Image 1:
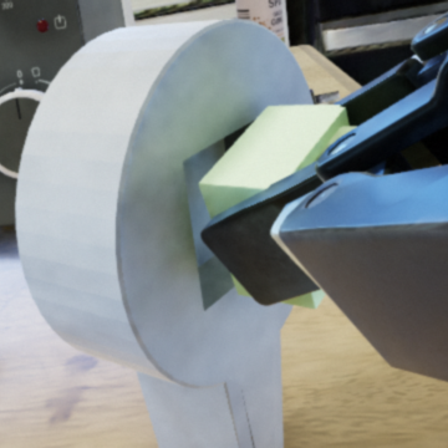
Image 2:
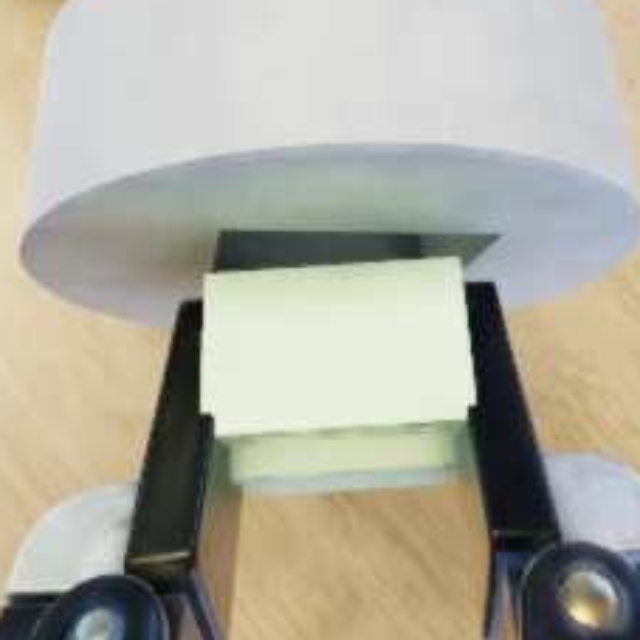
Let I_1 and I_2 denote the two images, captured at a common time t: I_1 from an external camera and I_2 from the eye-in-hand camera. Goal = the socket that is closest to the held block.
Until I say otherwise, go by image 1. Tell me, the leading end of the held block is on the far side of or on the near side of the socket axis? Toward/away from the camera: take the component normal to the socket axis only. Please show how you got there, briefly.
Image 1: leading end at (253, 199), socket at (238, 208)
Image 2: leading end at (340, 300), socket at (340, 273)
Let g be the gap along the axis, d the offset away from image 1's camera, and s the offset downward in image 1
s ≈ -2.4 mm
In image 1 it looks 3.1 mm out along the axis: 0.85 g + 0.52 d = 3.1
In image 2 it looks -0.2 mm across the axis (right is positive): 0.8 d - 0.6 s = -0.2
Solving: g = 4.9 mm, d = -2.0 mm
=> near side

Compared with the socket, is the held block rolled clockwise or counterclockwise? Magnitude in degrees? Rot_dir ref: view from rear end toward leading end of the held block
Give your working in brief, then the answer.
Across its leading end, its midline runs from (234, 142) to (269, 252)
Matched to the socket, that would run from (243, 134) to (261, 261)
So it's rolled about 14° counterclockwise
=> counterclockwise, 14 degrees

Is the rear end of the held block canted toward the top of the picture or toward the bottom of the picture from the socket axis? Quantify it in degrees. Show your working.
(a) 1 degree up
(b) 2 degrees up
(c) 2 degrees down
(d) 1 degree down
Leading end at (253, 199)
10 mm back along its center line: (292, 203)
If it were straight, that would be at (292, 204)
The difference has a component of 1.3 px toward the top of the picture
At about 4.52 px/mm, that's 1.3 / 4.52 = 0.3 mm
Its rear end leans asin(0.3 / 10) = 2° that way, so its leading end points toward the bottom of the picture
=> b

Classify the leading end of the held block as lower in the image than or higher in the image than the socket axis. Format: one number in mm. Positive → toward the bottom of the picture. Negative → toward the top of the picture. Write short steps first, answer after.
Leading end at (253, 199), socket at (238, 208)
Gap along the axis ≈ 4.8 mm
Pushed straight in, it lands at (234, 197)
Its miss has a component of 10.2 px toward the top of the picture
Scale that way ≈ 4.23 px/mm
Offset = 10.2 / 4.23 = 2.4 mm
=> -2.4

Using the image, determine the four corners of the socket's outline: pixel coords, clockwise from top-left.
(182, 161), (270, 111), (283, 246), (203, 311)

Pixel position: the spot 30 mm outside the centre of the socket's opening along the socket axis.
(362, 224)

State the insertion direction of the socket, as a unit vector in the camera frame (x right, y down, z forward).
[-0.72, -0.12, 0.69]

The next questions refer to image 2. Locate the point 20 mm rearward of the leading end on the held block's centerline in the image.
(347, 450)

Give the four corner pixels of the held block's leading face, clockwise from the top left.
(203, 273), (460, 255), (446, 321), (246, 334)

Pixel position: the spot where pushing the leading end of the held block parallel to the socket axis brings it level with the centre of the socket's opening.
(339, 267)

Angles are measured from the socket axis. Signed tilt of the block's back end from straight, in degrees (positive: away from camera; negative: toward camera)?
-2°

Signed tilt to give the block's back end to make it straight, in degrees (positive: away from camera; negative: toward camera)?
+2°
